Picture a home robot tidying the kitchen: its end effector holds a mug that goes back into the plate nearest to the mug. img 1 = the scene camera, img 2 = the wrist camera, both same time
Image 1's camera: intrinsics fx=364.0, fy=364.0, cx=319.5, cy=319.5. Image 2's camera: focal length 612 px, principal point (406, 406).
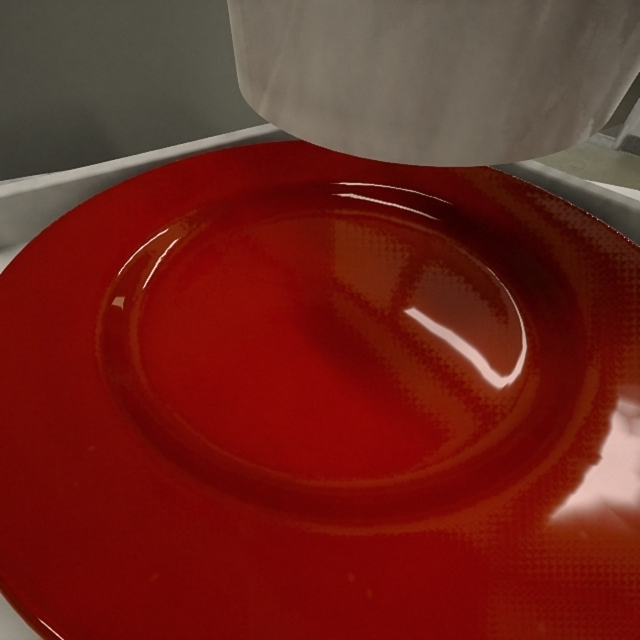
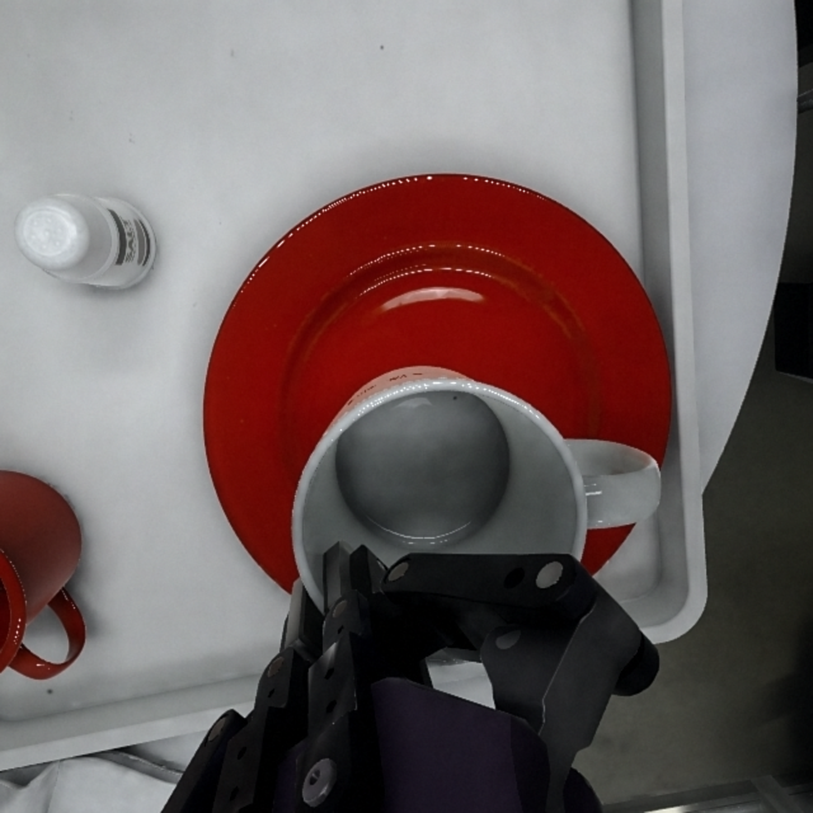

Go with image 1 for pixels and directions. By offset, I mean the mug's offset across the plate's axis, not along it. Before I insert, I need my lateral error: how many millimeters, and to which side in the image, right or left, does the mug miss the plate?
21.1 mm, right

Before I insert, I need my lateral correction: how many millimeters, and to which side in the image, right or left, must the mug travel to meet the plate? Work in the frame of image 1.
21.1 mm, left

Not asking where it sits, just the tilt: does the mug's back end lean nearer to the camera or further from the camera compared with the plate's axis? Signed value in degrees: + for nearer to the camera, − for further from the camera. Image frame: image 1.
+7

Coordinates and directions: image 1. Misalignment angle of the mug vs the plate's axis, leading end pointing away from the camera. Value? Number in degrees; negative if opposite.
+7

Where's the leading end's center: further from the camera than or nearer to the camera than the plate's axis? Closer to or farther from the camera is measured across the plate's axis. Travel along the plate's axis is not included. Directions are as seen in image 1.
Nearer
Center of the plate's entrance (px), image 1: (324, 254)
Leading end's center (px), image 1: (418, 68)
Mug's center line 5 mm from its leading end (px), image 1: (423, 42)
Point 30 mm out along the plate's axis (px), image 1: (328, 183)
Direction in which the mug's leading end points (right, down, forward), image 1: [0.01, 0.60, 0.80]
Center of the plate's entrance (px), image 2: (461, 416)
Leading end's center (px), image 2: (422, 460)
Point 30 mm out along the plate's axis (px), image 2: (473, 429)
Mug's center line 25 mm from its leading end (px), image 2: (425, 473)
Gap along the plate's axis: 69.9 mm
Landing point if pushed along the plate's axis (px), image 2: (404, 423)
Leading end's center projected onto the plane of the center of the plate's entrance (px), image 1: (374, 296)
